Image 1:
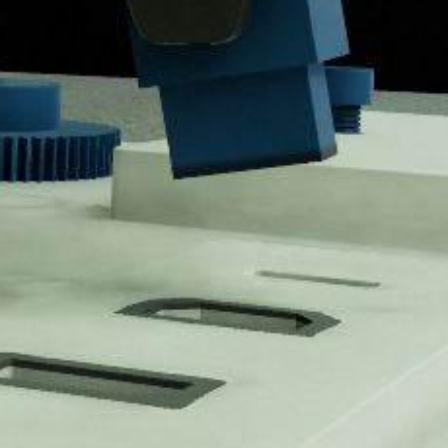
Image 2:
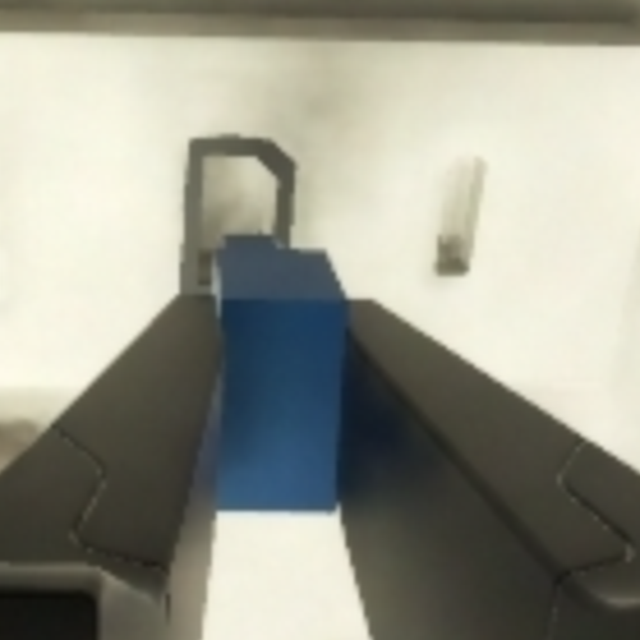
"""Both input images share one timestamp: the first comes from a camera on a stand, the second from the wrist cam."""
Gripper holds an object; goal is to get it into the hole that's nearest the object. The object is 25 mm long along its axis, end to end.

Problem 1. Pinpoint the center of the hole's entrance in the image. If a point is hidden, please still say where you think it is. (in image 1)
(232, 314)

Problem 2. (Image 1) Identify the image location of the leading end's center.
(260, 164)

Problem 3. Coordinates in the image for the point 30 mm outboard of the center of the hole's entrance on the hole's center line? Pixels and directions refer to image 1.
(243, 43)

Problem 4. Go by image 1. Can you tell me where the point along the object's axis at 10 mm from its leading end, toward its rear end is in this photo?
(245, 75)

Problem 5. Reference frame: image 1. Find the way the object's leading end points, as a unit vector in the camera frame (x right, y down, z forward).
[0.16, 0.99, -0.01]

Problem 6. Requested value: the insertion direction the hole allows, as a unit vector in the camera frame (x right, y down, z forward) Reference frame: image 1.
[-0.04, 1.00, -0.01]

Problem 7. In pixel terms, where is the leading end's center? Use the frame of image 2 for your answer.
(258, 307)

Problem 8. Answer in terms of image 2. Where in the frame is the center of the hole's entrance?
(237, 221)

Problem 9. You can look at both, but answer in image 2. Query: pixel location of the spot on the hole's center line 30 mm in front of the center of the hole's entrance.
(272, 357)

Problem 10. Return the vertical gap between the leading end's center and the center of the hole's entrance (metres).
0.0167 m

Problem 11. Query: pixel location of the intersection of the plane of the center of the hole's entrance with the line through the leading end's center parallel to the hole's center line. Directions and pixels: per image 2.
(240, 237)

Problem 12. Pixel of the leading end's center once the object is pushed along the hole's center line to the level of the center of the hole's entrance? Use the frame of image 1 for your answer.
(254, 316)

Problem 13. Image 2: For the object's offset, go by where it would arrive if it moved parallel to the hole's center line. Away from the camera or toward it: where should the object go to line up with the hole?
Toward it

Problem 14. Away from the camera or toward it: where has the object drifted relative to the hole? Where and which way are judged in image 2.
Away from it

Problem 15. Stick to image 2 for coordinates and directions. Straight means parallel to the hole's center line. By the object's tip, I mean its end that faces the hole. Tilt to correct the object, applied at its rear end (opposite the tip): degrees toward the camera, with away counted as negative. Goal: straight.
-12°

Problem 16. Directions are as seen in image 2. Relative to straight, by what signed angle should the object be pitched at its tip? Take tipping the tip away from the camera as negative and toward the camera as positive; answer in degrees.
+12°
